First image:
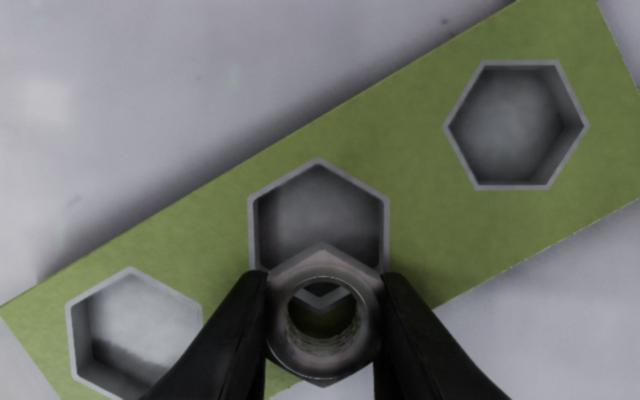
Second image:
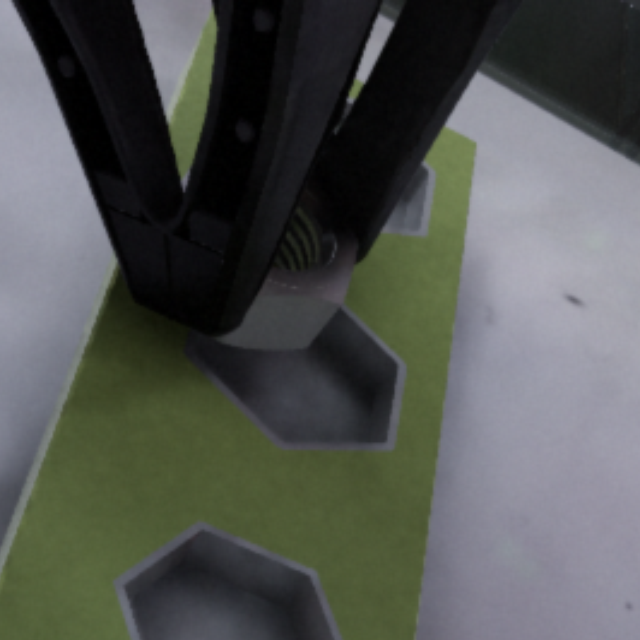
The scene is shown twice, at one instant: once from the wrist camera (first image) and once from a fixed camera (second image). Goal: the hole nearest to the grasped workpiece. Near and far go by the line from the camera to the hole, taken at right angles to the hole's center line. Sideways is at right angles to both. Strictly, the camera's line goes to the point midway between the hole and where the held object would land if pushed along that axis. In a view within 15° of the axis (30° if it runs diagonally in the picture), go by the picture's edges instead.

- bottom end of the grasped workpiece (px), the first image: (321, 302)
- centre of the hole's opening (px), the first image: (318, 238)
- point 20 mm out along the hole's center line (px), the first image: (318, 266)
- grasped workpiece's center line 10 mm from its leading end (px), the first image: (322, 318)
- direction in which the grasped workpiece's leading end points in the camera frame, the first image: [-0.01, -0.07, 1.00]
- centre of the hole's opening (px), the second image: (300, 359)
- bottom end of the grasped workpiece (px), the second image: (234, 278)
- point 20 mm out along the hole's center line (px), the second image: (370, 253)
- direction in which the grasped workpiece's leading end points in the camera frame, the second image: [-0.48, 0.47, 0.74]
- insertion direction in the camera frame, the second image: [-0.43, 0.54, 0.72]
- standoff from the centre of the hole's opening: 2.4 mm
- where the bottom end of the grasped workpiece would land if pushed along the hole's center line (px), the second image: (227, 291)
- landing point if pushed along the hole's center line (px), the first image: (321, 298)
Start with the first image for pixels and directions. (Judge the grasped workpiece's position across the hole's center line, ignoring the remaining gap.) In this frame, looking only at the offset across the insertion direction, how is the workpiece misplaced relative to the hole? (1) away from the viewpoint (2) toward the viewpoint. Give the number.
1
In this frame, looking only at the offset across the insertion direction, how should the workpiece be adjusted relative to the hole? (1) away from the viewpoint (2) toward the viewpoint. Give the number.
2
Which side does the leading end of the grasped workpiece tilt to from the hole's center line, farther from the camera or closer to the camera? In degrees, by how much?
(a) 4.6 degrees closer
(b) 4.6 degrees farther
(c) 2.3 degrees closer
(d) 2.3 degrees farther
b
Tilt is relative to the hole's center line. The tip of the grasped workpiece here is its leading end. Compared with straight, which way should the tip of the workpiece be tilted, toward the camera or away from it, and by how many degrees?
Toward the camera, 4.6°
